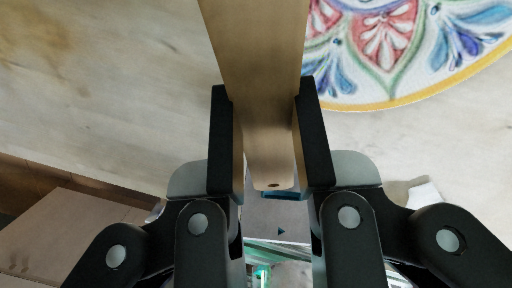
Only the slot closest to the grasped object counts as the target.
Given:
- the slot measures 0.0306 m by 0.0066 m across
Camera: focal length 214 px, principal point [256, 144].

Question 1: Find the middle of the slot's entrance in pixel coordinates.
[282, 195]
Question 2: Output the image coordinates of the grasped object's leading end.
[273, 186]
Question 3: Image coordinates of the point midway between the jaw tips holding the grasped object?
[264, 97]
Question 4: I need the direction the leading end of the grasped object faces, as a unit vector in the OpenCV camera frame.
[0.09, 0.46, 0.88]
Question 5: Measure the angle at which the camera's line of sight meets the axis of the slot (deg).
14 degrees
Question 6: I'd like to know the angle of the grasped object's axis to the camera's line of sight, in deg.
16 degrees
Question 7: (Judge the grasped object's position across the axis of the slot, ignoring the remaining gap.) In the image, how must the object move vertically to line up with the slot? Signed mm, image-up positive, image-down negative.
-5 mm
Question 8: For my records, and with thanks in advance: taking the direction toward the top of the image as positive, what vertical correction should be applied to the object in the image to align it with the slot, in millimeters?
-5 mm
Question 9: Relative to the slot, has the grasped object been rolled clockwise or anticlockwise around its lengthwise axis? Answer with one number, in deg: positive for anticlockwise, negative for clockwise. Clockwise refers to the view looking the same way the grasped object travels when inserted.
8
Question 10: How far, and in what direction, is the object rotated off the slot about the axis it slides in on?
8 degrees counterclockwise
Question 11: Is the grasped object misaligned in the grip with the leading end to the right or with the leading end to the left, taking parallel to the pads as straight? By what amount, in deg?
Left, 1 degree
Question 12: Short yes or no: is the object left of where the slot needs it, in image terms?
Yes
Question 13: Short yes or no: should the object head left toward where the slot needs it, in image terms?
No
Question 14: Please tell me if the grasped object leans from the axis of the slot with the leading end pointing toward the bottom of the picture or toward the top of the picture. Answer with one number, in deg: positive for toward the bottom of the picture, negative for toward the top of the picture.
0
